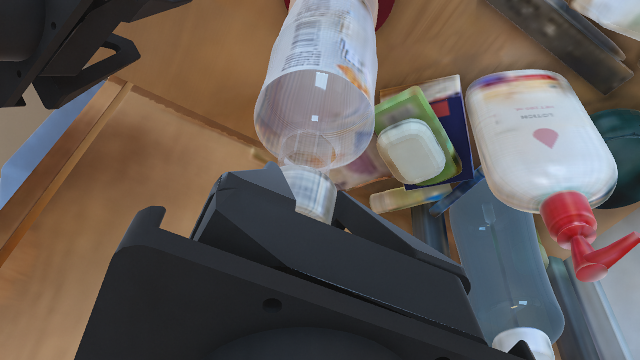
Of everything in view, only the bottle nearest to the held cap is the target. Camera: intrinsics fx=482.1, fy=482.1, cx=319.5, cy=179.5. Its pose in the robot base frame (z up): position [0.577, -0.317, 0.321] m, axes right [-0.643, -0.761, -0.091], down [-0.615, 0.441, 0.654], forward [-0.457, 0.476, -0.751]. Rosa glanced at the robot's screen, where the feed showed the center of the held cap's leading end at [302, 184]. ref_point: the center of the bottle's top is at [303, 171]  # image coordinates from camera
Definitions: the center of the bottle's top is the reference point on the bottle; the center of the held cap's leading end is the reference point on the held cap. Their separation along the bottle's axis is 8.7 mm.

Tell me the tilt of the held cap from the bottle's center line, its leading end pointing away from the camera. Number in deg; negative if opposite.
-13
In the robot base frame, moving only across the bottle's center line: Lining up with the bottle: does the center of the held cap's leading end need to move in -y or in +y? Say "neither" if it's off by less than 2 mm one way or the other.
neither
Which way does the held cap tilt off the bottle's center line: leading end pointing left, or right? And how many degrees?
right, 2°
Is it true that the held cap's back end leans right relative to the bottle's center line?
no
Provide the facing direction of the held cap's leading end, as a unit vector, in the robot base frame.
[0.12, -0.20, -0.97]
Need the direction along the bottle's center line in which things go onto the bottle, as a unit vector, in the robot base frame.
[0.00, 0.00, -1.00]
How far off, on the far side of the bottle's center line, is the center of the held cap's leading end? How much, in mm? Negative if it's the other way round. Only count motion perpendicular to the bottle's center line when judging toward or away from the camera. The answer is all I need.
-0.8
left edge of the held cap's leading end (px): [270, 177]
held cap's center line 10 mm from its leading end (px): [298, 203]
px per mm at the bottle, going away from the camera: 1.8
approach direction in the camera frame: [0.09, -0.65, 0.75]
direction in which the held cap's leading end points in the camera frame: [0.16, -0.80, 0.58]
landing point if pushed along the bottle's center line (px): [305, 170]
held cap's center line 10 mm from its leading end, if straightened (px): [299, 200]
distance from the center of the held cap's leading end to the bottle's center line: 1.0 mm
